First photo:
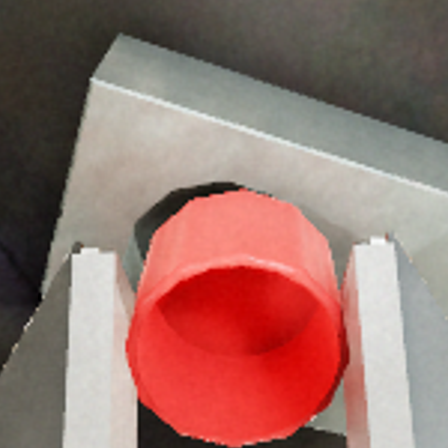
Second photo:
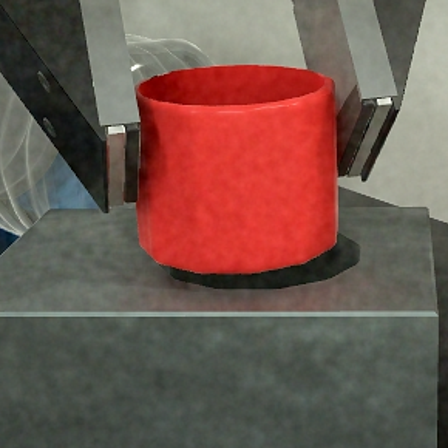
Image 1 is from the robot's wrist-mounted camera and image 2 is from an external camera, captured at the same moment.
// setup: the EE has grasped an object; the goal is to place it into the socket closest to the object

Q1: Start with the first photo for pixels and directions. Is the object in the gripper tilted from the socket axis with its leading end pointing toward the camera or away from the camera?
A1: Away

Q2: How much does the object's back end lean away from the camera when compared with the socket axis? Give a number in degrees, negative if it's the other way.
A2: -3

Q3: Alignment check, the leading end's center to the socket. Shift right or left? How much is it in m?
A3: 0.004 m left

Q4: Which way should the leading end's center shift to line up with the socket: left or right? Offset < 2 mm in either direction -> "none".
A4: Left

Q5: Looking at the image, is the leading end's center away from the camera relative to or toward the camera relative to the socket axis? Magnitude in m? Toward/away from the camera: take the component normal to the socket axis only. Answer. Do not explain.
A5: 0.001 m toward
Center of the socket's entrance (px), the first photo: (220, 271)
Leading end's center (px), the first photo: (239, 278)
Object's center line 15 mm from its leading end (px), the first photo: (239, 315)
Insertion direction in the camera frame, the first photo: [-0.07, -0.48, 0.87]
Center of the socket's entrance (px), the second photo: (261, 254)
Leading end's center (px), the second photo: (240, 240)
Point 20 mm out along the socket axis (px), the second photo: (255, 147)
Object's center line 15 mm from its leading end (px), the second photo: (235, 160)
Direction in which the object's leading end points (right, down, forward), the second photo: [0.02, 0.92, 0.39]
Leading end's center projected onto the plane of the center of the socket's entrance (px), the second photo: (241, 257)
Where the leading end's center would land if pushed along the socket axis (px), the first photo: (239, 270)
